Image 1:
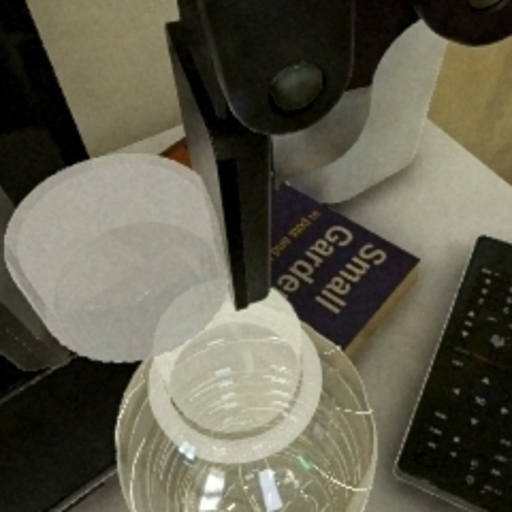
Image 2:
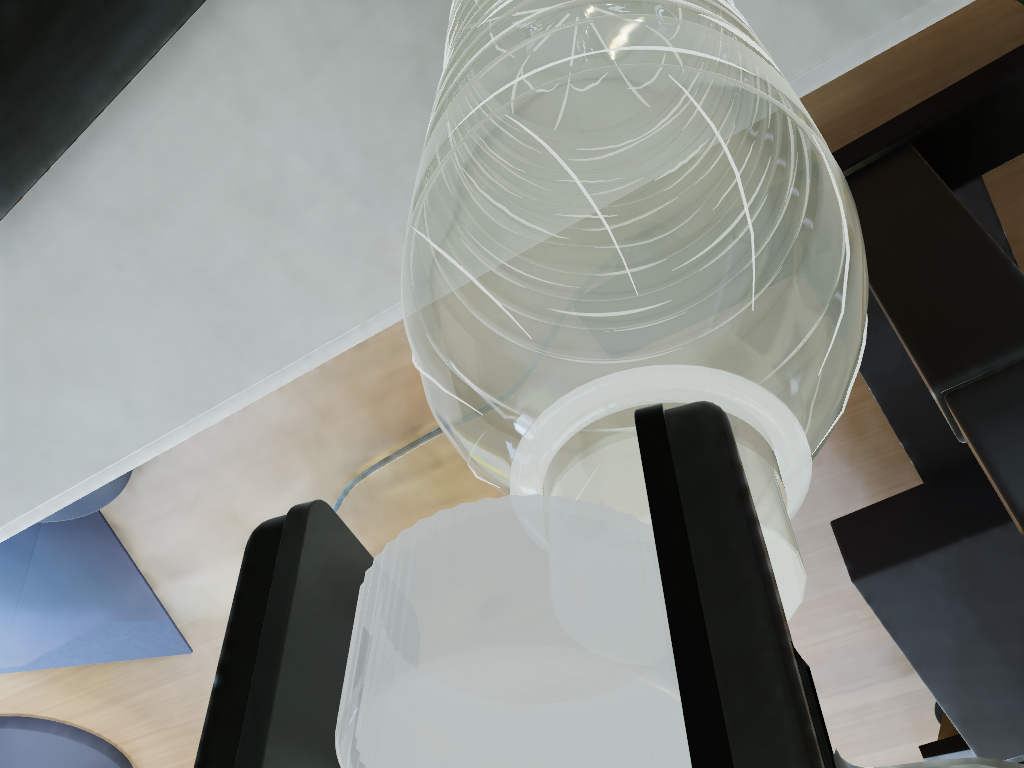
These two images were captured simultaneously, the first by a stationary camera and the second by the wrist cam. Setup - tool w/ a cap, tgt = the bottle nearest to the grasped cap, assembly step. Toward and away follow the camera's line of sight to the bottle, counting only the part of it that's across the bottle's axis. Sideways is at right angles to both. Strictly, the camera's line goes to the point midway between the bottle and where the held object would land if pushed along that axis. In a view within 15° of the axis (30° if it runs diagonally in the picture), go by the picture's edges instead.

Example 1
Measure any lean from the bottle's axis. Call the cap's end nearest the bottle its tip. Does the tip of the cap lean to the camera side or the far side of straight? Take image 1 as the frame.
It leans to the camera side, by 2°.

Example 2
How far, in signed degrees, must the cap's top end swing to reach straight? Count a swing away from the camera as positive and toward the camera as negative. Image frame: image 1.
-2°

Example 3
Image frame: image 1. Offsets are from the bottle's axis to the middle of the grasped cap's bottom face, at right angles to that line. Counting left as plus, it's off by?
11 mm

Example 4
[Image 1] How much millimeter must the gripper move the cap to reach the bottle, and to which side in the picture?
11 mm to the right

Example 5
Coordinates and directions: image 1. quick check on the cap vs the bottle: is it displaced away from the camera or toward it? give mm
away from the camera, 11 mm

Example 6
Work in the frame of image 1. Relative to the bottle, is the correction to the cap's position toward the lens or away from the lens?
Toward the lens
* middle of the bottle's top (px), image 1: (227, 337)
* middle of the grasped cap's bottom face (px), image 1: (137, 281)
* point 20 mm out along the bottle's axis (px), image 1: (211, 259)
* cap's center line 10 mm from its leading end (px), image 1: (118, 236)
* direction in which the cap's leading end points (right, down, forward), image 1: [0.03, 0.55, 0.83]
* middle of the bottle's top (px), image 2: (676, 596)
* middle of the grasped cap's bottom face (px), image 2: (531, 617)
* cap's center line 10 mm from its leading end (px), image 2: (531, 725)
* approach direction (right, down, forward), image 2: [0.01, -0.64, 0.77]
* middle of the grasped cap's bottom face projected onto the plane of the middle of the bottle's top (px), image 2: (531, 553)
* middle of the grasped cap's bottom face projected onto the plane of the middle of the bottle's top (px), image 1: (147, 305)
